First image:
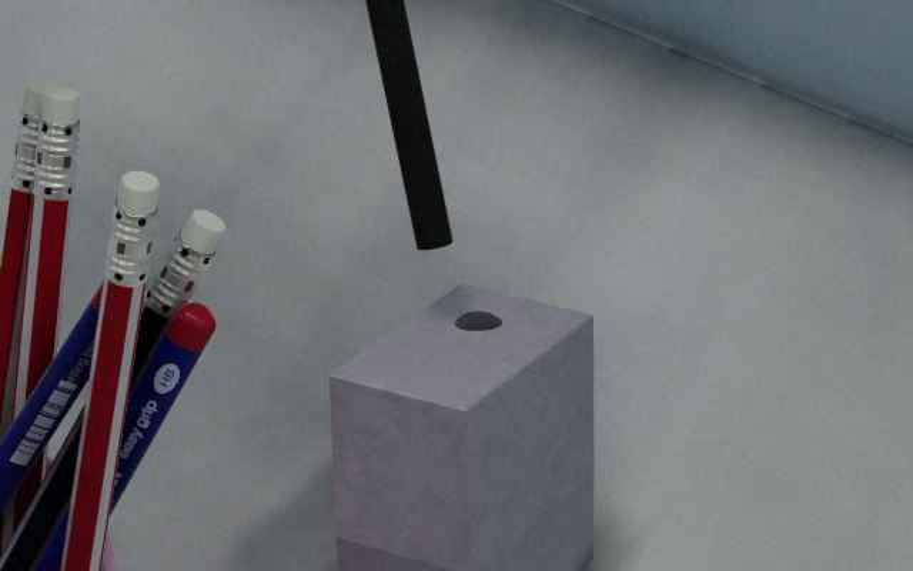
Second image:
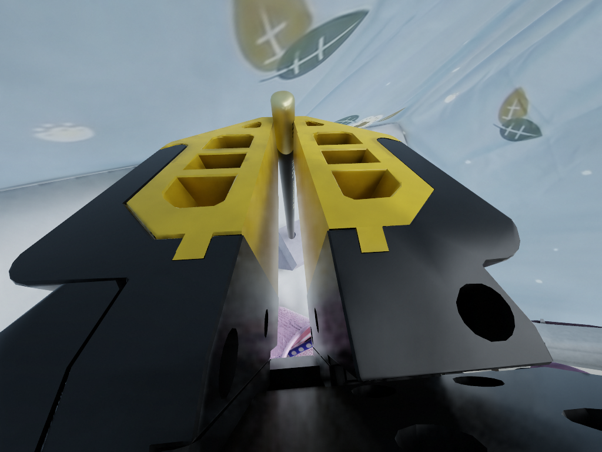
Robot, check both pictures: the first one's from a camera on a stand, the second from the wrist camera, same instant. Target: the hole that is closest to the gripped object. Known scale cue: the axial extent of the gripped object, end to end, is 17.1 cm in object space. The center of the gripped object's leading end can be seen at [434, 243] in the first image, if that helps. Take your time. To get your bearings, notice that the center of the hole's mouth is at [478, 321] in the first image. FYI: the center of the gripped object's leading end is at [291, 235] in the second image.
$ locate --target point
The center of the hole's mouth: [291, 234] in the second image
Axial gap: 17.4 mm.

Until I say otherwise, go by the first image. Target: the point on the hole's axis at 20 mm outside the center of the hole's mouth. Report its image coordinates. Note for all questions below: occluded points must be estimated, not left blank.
[476, 228]
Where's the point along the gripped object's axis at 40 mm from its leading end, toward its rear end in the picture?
[394, 50]
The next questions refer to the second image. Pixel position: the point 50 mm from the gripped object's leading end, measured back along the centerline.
[290, 222]
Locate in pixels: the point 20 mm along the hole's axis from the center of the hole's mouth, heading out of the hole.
[294, 228]
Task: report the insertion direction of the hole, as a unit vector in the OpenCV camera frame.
[-0.18, 0.38, 0.91]
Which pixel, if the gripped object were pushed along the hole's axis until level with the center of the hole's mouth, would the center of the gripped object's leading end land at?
[289, 240]
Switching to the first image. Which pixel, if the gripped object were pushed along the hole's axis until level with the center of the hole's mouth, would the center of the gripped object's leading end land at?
[436, 323]
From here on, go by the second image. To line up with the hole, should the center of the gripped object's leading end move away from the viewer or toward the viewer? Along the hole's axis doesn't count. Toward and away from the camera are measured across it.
Away
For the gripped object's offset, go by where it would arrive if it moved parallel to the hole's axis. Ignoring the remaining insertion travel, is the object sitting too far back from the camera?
No.
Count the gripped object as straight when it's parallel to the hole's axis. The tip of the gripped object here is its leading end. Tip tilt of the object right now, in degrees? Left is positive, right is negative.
-5.7°
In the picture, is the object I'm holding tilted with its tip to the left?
No
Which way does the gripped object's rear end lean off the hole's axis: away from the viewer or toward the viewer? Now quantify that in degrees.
Toward, 9.1°
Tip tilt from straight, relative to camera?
9.1° away from the camera.
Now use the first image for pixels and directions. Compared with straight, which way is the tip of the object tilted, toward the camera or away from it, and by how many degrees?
Toward the camera, 4.6°
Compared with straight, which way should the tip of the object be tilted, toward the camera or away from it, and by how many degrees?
Away from the camera, 4.6°
